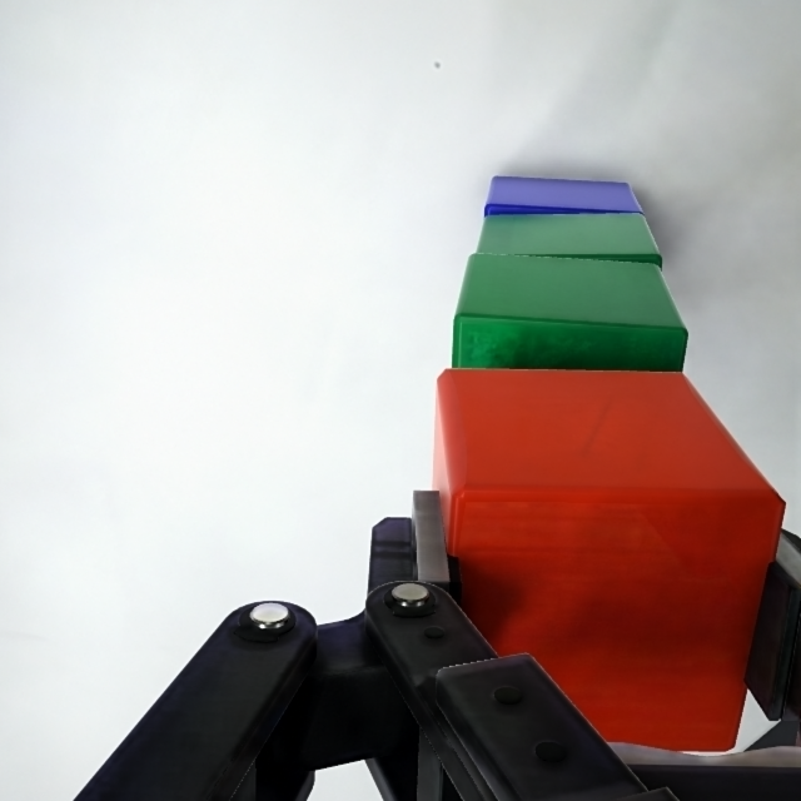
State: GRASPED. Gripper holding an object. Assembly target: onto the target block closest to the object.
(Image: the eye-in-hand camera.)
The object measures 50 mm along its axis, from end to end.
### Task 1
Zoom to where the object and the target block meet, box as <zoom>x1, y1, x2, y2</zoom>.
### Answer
<zoom>290, 190, 760, 660</zoom>
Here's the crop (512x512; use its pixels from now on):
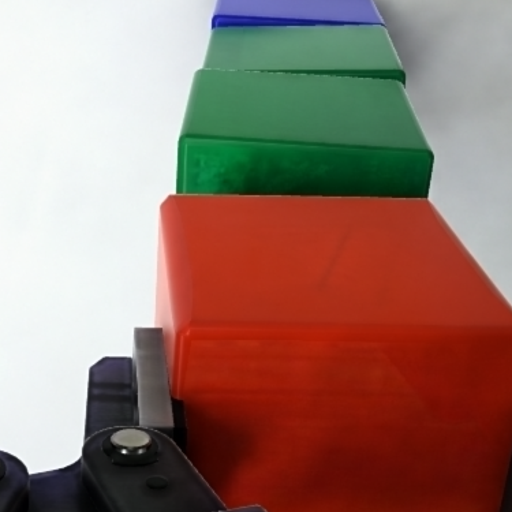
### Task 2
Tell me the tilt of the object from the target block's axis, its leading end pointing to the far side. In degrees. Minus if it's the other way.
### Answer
1
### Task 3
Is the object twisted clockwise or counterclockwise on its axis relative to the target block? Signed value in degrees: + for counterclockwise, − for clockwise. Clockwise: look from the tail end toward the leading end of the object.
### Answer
0
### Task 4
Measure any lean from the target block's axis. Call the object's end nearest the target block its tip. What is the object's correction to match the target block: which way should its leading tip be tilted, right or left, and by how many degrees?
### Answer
Right, 8 degrees
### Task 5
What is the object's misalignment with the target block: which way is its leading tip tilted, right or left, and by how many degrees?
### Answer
Left, 8 degrees
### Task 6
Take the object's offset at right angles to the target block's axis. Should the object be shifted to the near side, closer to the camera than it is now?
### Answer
Yes
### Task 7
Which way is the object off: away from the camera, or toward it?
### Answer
away
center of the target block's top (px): (294, 259)
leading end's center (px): (285, 315)
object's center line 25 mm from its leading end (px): (310, 386)
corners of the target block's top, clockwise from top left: (178, 135), (437, 151), (400, 374), (168, 354)
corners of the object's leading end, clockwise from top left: (159, 190), (435, 195), (399, 427), (150, 423)
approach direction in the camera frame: [0.13, -0.41, 0.90]
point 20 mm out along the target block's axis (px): (297, 307)
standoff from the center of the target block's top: 16.1 mm
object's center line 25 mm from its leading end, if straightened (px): (288, 388)
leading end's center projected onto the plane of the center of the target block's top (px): (284, 276)
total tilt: 8°
